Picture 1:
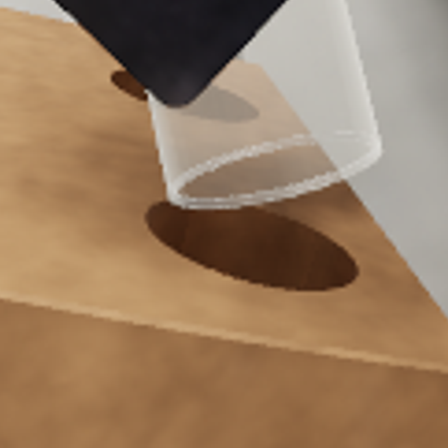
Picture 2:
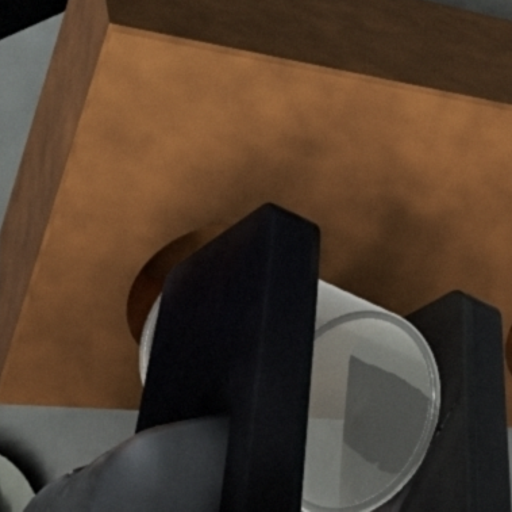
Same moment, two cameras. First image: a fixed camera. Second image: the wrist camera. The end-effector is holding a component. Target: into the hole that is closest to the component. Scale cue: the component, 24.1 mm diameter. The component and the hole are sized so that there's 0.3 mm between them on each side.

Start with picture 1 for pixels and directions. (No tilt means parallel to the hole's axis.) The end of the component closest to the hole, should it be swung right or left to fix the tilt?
It should be swung left.

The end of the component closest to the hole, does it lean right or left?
It leans right.
